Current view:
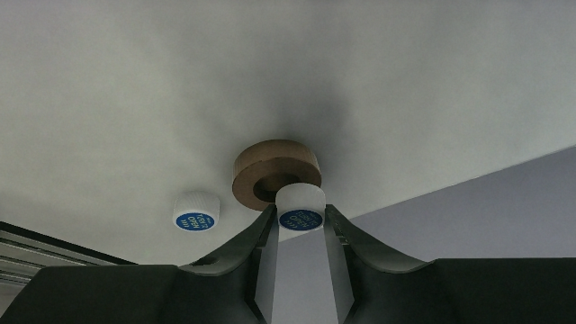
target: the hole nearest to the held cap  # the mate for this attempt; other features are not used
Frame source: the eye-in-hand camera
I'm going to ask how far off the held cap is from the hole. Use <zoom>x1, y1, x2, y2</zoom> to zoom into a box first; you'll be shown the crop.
<zoom>220, 150, 370, 300</zoom>
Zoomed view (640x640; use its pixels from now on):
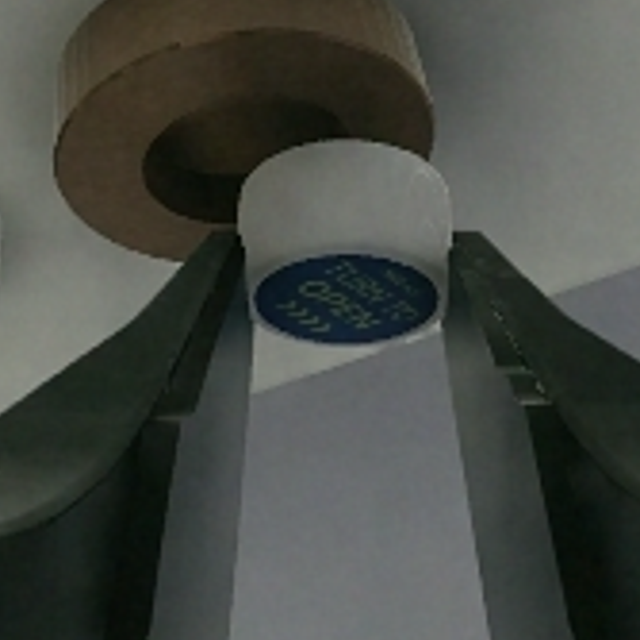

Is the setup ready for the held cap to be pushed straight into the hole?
Not yet. Swing the held cap's back end 9 degrees right, pivoting on its leading end. Shift the held cap 12.8 mm left and 3.6 mm closer to the camera. Then guide it straight in.

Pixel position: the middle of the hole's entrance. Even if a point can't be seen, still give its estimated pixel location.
[249, 165]

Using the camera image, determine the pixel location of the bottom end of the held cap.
[343, 202]

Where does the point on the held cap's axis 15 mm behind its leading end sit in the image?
[346, 296]

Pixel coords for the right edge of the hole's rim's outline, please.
[353, 147]

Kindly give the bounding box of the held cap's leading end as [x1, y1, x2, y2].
[240, 139, 448, 255]

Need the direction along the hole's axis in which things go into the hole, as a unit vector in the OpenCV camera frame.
[-0.13, -0.73, 0.67]

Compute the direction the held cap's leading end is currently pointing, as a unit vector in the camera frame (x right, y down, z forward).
[0.02, -0.74, 0.67]

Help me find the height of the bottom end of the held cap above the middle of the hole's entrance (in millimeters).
6.7 mm

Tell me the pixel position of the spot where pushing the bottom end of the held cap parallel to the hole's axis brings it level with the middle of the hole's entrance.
[336, 164]
